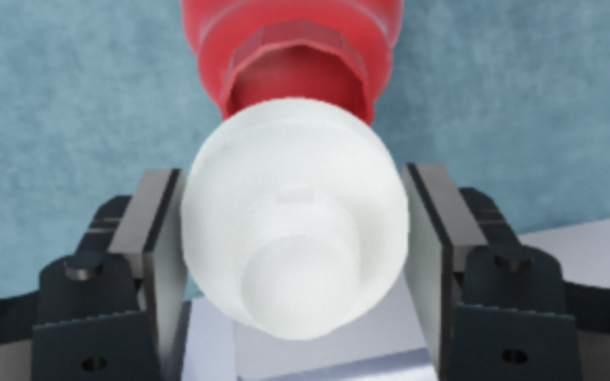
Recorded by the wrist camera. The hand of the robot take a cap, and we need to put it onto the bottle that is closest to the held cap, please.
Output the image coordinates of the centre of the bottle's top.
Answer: (297, 110)
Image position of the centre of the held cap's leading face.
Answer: (293, 199)
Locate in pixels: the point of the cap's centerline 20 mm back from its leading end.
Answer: (295, 244)
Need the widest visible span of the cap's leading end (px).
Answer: 213
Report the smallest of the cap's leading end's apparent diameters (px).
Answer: 198
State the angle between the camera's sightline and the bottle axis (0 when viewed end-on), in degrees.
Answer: 26
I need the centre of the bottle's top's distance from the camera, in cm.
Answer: 19.4 cm
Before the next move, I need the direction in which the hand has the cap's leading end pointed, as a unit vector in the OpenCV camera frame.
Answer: [0.02, -0.23, 0.97]
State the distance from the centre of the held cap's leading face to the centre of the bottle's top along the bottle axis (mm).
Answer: 34.2
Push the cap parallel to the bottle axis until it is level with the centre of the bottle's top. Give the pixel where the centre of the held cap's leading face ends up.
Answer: (290, 120)
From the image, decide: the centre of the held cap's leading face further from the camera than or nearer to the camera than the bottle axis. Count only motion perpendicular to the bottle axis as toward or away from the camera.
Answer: further
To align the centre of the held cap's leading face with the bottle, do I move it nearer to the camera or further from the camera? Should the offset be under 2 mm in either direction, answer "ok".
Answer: nearer
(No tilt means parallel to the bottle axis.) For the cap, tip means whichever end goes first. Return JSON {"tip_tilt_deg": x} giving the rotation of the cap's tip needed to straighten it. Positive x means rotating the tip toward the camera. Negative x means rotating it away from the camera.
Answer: {"tip_tilt_deg": 10}
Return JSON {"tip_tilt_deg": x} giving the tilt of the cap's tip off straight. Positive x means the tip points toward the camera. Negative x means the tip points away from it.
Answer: {"tip_tilt_deg": -10}
